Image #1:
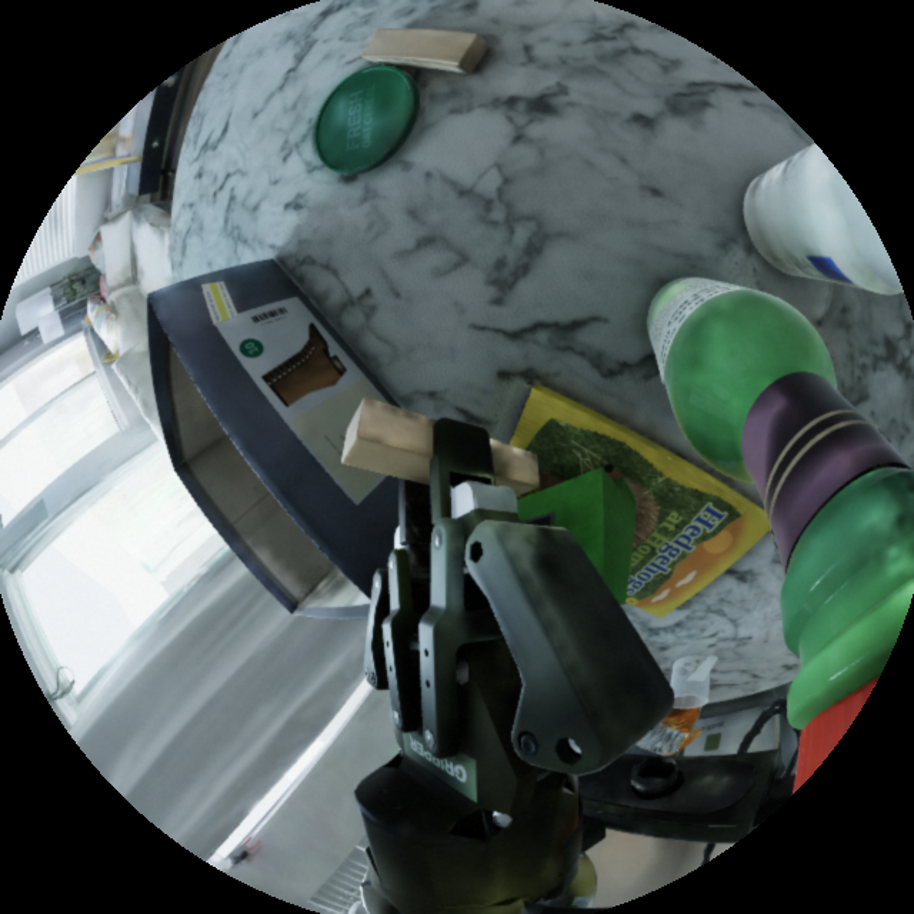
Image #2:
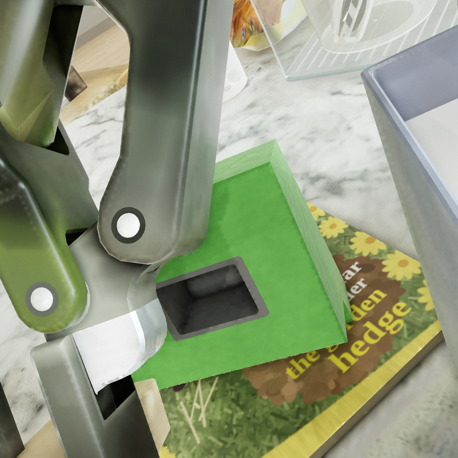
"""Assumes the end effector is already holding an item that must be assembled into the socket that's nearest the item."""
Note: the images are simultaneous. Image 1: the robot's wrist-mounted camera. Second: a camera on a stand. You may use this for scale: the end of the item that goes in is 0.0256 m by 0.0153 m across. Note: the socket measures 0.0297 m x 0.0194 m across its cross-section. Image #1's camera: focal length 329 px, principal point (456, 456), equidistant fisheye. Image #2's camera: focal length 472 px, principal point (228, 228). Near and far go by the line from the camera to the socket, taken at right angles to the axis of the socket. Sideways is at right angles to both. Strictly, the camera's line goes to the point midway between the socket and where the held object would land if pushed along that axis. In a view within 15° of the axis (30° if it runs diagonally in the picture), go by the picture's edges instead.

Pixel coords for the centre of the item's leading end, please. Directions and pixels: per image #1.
(520, 479)

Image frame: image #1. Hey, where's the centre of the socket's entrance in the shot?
(526, 537)

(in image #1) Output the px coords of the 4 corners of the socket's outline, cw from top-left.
(508, 528), (550, 515), (547, 548), (502, 558)

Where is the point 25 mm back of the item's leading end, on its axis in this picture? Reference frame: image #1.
(472, 466)

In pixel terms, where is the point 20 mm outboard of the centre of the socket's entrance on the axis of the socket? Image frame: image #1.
(501, 519)

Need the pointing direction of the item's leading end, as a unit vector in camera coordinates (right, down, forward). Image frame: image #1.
[0.87, 0.23, 0.44]

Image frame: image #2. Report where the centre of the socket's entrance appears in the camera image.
(206, 301)

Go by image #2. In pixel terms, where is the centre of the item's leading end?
(121, 412)

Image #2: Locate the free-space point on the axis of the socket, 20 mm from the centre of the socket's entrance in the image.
(192, 341)

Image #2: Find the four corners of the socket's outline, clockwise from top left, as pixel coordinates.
(153, 290), (235, 263), (260, 312), (179, 336)

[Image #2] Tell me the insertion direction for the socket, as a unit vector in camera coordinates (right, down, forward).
[0.15, -0.43, 0.89]

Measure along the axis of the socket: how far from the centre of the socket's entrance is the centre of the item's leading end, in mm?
34.6 mm

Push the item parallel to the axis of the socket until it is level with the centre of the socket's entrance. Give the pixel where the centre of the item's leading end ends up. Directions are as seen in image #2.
(157, 334)

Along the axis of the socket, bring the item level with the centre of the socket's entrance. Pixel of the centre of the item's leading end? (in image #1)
(562, 516)

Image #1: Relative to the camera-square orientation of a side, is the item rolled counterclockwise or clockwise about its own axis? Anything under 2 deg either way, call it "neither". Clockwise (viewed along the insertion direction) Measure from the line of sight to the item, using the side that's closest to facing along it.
counterclockwise

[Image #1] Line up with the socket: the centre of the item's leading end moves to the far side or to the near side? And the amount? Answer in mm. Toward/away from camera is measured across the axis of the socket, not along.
far side, 11.4 mm

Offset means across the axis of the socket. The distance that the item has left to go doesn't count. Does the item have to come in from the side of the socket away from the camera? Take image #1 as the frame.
No

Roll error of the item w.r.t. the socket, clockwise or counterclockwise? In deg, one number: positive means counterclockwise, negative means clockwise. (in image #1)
-6

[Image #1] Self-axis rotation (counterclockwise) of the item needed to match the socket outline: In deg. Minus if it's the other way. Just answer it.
+6

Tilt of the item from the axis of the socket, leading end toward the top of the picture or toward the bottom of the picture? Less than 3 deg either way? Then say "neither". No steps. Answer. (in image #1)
up

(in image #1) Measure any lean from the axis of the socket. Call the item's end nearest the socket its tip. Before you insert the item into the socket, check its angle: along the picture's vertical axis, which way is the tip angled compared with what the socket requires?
Up
